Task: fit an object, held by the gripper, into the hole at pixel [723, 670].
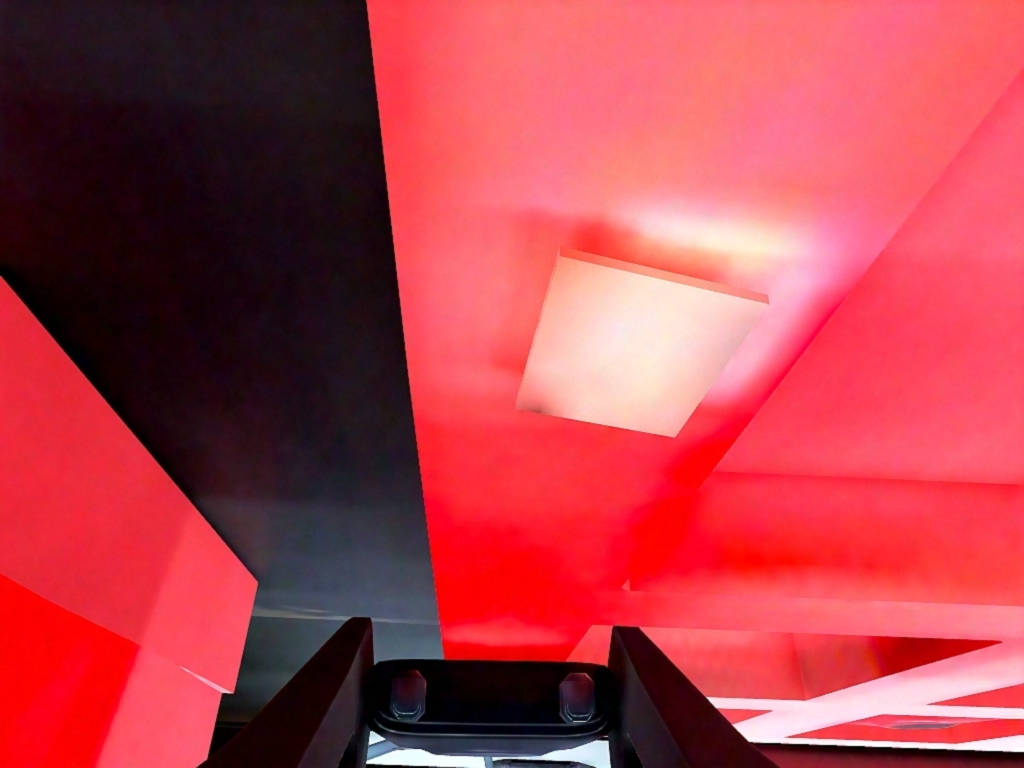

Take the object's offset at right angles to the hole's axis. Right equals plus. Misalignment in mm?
-35.2 mm
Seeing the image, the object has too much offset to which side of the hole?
The left
